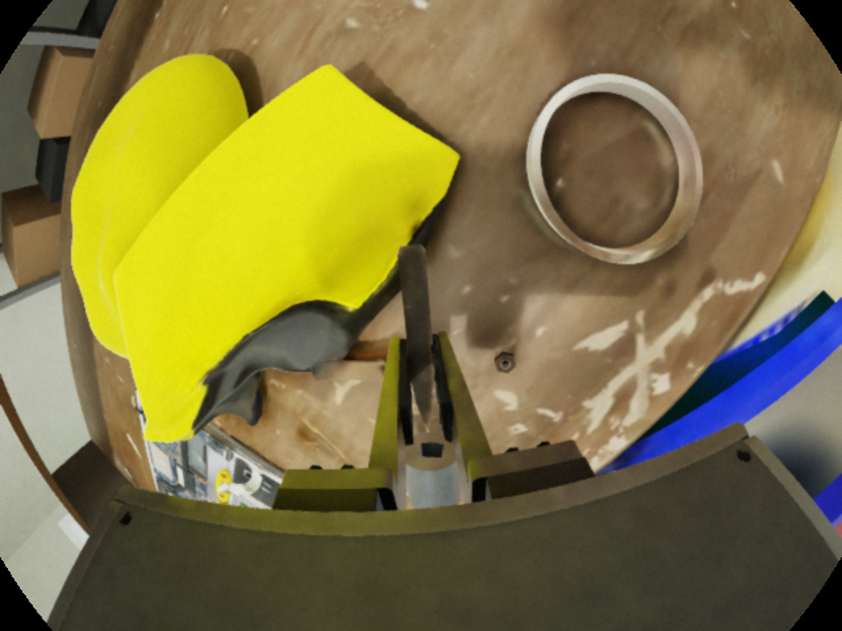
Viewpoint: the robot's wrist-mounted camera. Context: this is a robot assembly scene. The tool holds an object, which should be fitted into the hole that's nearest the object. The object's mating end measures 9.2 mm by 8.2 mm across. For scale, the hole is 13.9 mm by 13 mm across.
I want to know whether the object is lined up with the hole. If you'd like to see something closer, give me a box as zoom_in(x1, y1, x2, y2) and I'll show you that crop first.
zoom_in(360, 360, 500, 500)
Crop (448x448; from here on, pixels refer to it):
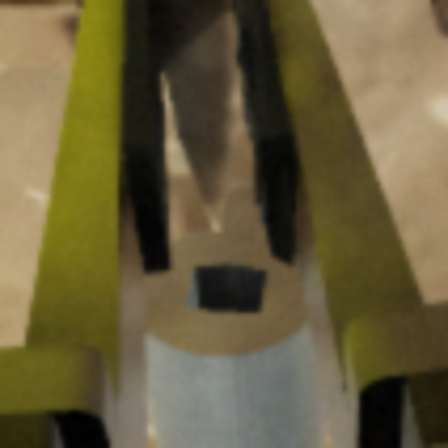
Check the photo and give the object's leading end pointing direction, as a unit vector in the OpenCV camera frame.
[0.07, 0.80, 0.60]
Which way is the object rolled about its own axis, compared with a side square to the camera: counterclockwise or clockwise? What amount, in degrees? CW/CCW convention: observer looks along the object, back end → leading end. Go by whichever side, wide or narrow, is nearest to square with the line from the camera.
Unclear from this view: probably between 10° clockwise and 19° counterclockwise. I'd look again from closer, or from another side.
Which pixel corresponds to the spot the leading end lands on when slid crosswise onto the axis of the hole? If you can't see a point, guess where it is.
[218, 204]
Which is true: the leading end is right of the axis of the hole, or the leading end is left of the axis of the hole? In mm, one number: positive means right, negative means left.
-1
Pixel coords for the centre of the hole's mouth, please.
[226, 287]
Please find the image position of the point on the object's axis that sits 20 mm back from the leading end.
[208, 141]
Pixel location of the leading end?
[215, 211]
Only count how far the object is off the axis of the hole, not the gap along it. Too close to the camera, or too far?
Too close.
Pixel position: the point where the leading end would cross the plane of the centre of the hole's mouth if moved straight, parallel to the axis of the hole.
[223, 294]
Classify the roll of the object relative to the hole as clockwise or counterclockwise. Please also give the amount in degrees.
Hard to tell from this view: somewhere between 10° clockwise and 20° counterclockwise. A closer look or another angle would help.
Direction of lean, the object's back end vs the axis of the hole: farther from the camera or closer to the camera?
Closer
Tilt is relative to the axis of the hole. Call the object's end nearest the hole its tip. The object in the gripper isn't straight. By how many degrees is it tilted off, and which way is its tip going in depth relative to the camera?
16°, tip away from the camera
